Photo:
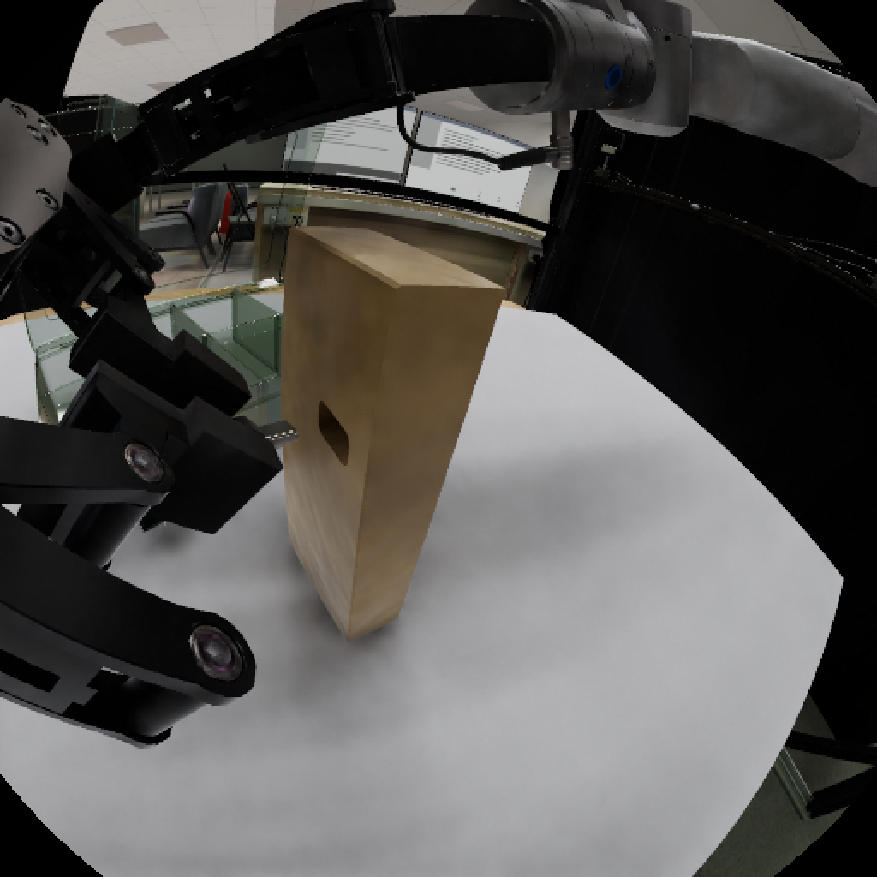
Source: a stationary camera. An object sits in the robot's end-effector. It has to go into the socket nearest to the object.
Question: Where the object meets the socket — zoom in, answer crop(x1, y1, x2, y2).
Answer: crop(210, 330, 390, 510)
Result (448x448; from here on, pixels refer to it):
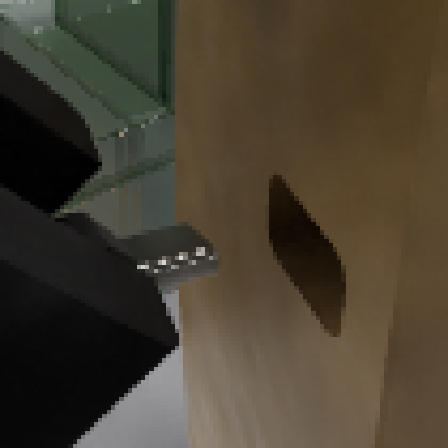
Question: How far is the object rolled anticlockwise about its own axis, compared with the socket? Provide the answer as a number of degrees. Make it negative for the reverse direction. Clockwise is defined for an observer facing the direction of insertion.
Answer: +18.7
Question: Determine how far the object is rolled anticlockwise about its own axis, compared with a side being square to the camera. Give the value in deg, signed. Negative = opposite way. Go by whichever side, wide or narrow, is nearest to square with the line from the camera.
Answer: -20.8
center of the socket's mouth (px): [303, 253]
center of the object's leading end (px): [202, 247]
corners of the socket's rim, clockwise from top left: [270, 162], [347, 265], [339, 349], [266, 243]
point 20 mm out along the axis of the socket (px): [63, 314]
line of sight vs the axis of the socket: 68.9°
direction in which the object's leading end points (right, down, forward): [0.77, -0.23, 0.59]
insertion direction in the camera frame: [0.77, -0.23, 0.59]
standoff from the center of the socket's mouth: 7.7 mm
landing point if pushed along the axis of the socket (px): [290, 226]
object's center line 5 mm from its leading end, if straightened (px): [143, 261]
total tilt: 0.2°
